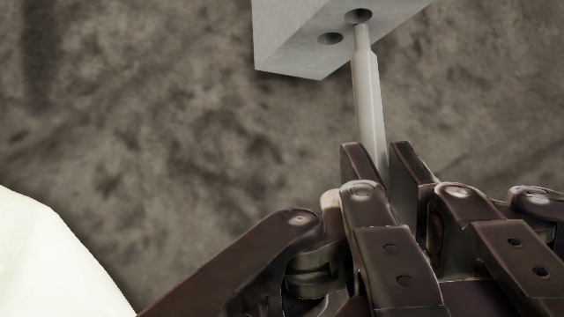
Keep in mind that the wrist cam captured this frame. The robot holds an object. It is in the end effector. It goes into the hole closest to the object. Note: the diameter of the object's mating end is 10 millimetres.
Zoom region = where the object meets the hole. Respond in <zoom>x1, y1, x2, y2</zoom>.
<zoom>320, 0, 460, 140</zoom>
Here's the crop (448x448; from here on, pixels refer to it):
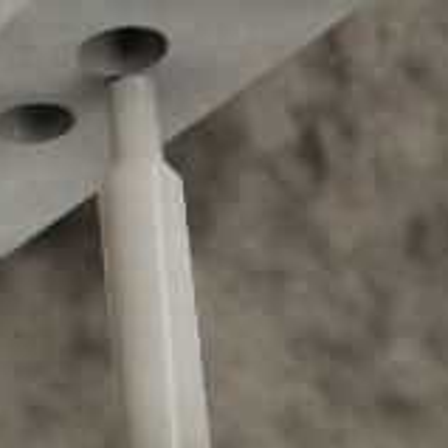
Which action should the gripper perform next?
Move the object 1 mm left and 6 mm closer to the camera. Then push it straight in.
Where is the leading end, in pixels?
(130, 88)
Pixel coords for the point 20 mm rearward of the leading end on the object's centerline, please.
(144, 239)
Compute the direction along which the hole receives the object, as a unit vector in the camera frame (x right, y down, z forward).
[-0.06, -0.97, 0.24]
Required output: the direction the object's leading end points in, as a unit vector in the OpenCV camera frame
[-0.05, -0.97, 0.23]
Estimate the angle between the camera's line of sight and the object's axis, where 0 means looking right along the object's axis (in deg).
63
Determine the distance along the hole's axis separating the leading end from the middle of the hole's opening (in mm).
2
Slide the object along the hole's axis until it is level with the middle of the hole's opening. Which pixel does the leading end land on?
(128, 76)
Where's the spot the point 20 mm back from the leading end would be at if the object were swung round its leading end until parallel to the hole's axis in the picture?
(146, 238)
